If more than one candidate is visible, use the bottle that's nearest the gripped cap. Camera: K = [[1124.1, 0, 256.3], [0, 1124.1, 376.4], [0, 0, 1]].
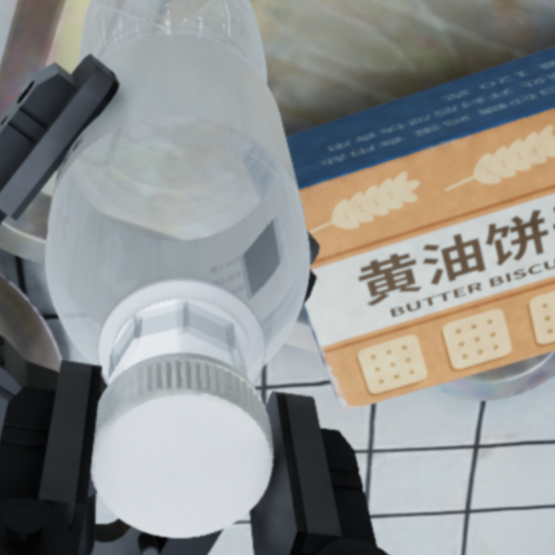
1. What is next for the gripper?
Tilt the gripped cap's rear end 4° away from the camera, pivoting on its leading end. Move the gripped cap 1.5 mm towards the camera. Then slide it straight on.
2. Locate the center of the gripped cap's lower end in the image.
(180, 427)
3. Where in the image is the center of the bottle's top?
(178, 386)
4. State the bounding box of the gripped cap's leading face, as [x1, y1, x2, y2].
[92, 351, 267, 497]
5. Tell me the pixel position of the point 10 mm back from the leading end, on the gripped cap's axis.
(182, 461)
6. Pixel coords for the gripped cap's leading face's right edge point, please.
(267, 424)
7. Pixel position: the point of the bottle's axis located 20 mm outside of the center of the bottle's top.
(180, 457)
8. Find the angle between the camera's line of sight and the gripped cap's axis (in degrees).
33
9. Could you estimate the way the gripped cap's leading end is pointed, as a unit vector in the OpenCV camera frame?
[-0.09, -0.51, 0.86]
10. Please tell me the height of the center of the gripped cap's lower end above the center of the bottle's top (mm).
9.9
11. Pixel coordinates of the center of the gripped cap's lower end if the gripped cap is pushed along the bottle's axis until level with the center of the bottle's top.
(179, 393)
